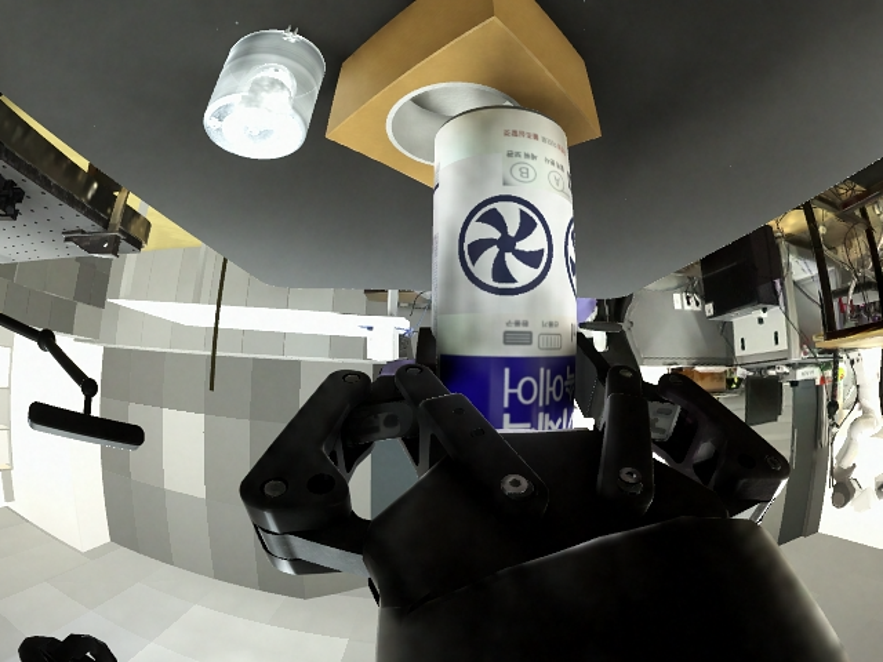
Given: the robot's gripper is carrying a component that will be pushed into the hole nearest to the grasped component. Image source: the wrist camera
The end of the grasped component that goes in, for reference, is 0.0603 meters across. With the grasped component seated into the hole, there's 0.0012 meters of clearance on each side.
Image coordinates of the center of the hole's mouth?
(457, 131)

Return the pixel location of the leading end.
(500, 138)

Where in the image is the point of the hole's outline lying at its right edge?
(524, 131)

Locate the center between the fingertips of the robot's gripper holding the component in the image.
(499, 344)

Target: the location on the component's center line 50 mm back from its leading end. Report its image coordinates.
(503, 240)

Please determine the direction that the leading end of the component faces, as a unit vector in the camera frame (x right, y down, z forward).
[0.02, -1.00, 0.02]

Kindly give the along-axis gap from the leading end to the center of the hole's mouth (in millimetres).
6 mm

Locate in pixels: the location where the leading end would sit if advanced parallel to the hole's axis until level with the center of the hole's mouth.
(500, 129)

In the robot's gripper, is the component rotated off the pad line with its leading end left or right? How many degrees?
Left, 1°

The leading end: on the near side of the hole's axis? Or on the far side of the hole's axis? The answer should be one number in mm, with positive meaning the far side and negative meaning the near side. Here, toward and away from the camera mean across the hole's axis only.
-1

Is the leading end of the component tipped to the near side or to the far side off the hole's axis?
Near side

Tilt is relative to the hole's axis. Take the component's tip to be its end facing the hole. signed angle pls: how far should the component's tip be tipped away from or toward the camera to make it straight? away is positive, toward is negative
+7°

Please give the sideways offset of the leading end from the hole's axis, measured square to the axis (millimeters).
20 mm
